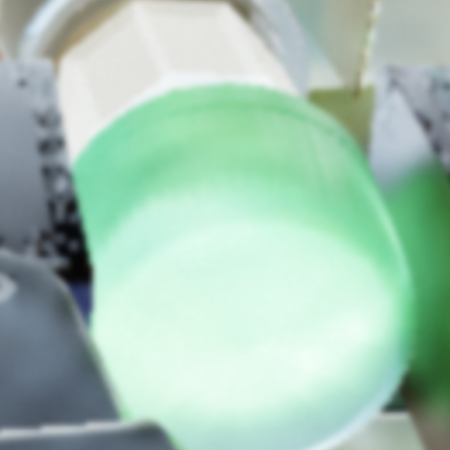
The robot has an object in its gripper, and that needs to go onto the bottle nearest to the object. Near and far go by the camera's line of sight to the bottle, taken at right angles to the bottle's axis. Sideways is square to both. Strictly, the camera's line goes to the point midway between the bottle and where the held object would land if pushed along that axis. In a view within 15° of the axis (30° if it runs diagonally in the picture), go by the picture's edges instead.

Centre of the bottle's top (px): x=200, y=180
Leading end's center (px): x=214, y=221
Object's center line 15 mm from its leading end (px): x=242, y=332
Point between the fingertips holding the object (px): x=208, y=176
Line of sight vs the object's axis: 34°
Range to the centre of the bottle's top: 17.2 cm
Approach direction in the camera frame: [-0.08, -0.46, 0.88]
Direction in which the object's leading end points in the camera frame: [0.02, -0.49, 0.87]
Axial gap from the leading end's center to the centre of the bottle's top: 2.5 mm
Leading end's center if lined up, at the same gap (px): x=207, y=196
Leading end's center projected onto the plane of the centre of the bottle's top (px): x=207, y=205
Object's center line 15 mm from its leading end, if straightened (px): x=263, y=327
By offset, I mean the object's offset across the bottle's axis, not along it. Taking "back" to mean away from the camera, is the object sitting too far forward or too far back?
too far back
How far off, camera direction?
2.4 mm too far from the camera.
